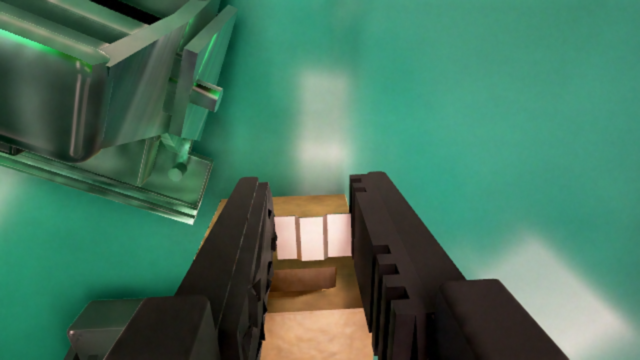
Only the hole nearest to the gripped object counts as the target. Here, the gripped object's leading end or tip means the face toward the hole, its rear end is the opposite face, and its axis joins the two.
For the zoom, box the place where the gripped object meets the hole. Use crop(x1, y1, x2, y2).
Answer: crop(160, 60, 460, 360)
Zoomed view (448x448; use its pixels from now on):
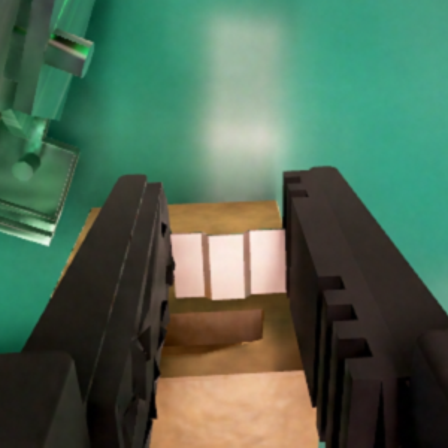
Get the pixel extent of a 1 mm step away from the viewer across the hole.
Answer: 4.9
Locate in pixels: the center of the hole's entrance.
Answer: (185, 333)
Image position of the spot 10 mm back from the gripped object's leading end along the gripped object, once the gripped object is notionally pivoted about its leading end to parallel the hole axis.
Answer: (231, 232)
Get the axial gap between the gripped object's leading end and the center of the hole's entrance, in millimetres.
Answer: 4
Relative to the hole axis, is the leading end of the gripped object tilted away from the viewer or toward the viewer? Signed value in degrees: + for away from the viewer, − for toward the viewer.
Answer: -2
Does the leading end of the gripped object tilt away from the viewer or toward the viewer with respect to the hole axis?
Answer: toward
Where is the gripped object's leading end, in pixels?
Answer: (233, 292)
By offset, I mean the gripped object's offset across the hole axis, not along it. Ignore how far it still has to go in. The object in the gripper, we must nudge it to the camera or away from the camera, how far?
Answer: To the camera, 3 mm.
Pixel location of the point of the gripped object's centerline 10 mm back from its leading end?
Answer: (230, 230)
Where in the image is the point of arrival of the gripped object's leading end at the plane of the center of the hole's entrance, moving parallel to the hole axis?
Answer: (233, 316)
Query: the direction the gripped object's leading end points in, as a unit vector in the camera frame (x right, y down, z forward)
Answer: [0.03, 0.92, 0.38]
